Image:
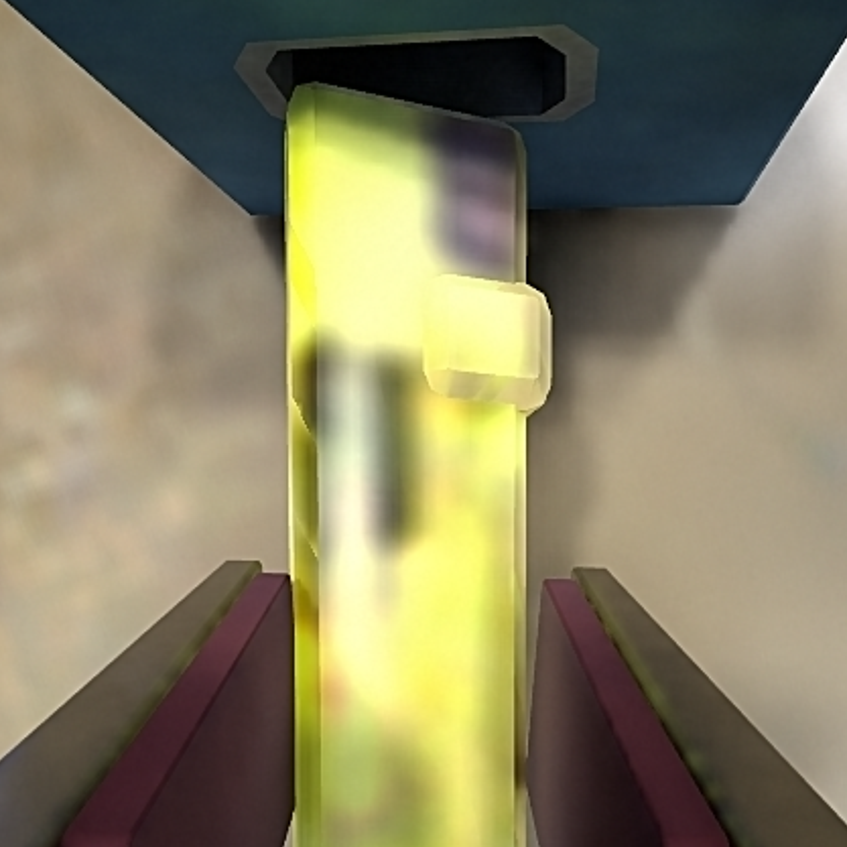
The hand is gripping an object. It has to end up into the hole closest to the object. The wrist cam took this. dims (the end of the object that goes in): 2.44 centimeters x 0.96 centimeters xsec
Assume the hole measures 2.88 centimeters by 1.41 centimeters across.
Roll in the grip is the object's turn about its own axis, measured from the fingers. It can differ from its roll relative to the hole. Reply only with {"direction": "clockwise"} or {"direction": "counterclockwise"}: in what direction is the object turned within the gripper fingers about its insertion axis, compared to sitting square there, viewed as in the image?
{"direction": "clockwise"}

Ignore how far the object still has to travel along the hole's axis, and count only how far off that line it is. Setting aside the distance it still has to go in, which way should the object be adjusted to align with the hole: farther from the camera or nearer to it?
Nearer

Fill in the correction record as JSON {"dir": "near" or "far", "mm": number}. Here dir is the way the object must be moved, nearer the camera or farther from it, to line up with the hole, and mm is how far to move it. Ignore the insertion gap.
{"dir": "near", "mm": 2.4}

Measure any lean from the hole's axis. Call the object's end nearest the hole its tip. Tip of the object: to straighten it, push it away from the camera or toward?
Toward

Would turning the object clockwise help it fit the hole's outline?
No.

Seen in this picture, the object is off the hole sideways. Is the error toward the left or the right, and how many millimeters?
Toward the left, 1.1 mm
